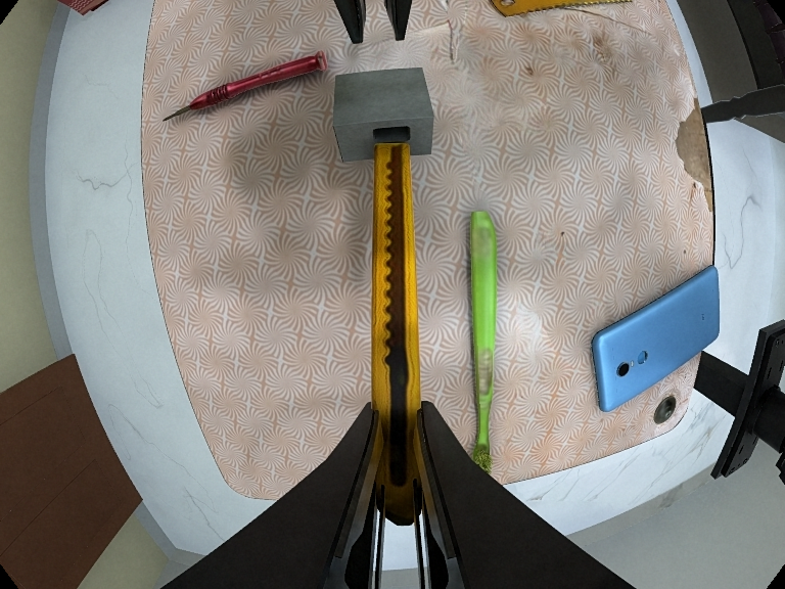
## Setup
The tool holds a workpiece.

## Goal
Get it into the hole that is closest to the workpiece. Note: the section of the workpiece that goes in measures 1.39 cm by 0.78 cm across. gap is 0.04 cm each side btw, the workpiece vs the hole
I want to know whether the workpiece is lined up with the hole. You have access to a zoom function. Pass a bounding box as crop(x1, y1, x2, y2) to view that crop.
crop(310, 90, 490, 270)
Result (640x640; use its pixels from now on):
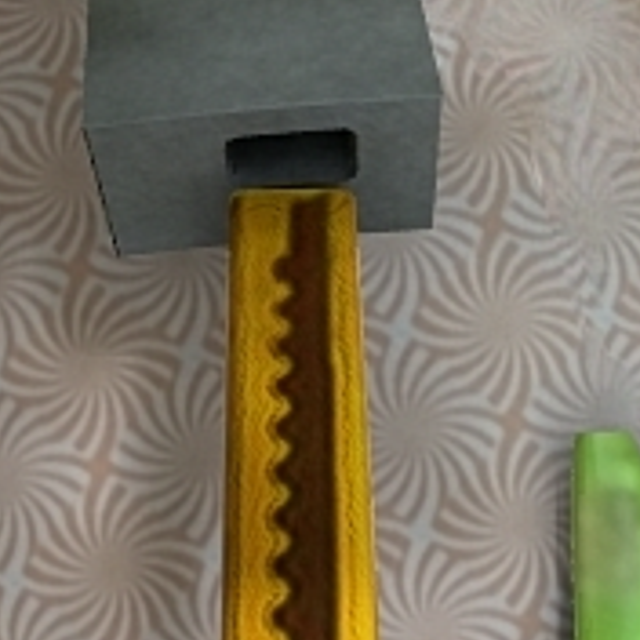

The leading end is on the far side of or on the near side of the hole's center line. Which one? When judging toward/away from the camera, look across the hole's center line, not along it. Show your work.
Leading end at [291, 208], hole at [292, 159]
Gap along the axis ≈ 2.7 mm
Pushed straight in, it lands at [290, 191]
Its miss has a component of 32.0 px to the far side
Scale that way ≈ 5.97 px/mm
Offset = 32.0 / 5.97 = 5.4 mm
Final answer: far side

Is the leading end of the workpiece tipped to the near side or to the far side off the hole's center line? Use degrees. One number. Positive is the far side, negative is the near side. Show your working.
Leading end at [291, 208]
30 mm back along its center line: [295, 421]
If it were straight, that would be at [314, 428]
The difference has a component of 8.5 px to the near side
At about 5.23 px/mm, that's 8.5 / 5.23 = 1.6 mm
Its rear end leans asin(1.6 / 30) = 3° that way, so its leading end points to the far side
Final answer: 3

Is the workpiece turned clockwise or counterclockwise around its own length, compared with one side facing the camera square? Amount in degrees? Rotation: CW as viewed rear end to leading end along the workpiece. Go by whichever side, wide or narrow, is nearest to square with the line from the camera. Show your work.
Across its leading end, its midline runs from [230, 209] to [353, 207]
Square to the camera, that would run from [230, 209] to [353, 207]
So it's rolled about 0°
Final answer: 0°

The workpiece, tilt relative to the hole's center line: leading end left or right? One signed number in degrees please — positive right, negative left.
3

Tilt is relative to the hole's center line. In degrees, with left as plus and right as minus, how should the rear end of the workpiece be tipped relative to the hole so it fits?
-3°
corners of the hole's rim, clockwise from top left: [222, 138], [358, 127], [358, 180], [229, 190]
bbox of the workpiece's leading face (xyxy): [228, 183, 354, 232]
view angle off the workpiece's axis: 45°
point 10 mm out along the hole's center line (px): [298, 224]
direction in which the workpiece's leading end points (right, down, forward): [-0.01, -0.94, 0.34]
